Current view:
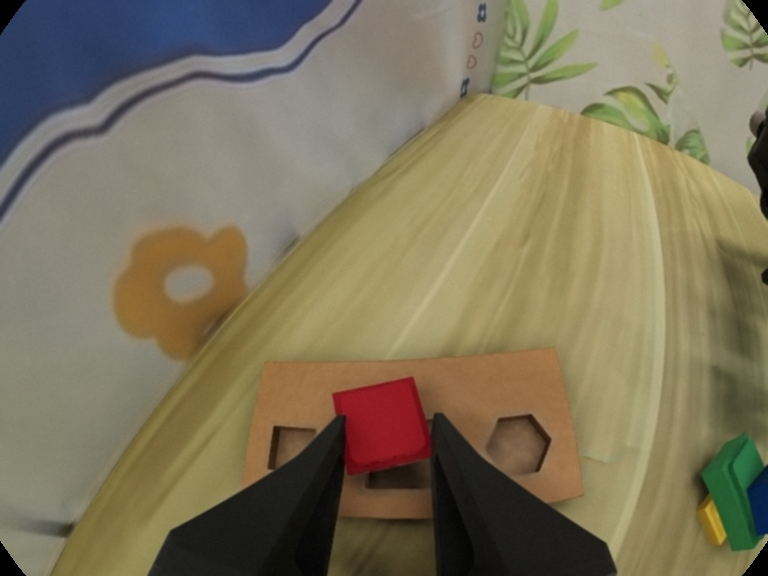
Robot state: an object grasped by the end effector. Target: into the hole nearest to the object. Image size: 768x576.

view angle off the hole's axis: 10 degrees
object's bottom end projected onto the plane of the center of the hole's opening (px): (390, 442)
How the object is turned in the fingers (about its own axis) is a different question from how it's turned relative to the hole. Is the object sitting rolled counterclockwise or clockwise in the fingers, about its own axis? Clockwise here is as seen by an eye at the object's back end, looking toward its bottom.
counterclockwise
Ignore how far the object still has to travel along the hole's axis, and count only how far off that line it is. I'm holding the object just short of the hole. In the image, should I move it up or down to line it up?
down
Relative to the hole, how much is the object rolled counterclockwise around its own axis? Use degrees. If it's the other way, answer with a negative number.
14
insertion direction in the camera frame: [0.13, 0.63, 0.76]
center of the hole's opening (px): (402, 453)
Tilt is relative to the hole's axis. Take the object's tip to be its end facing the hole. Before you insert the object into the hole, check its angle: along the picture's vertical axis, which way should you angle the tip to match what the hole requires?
Down
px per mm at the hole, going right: 2.2
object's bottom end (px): (382, 429)
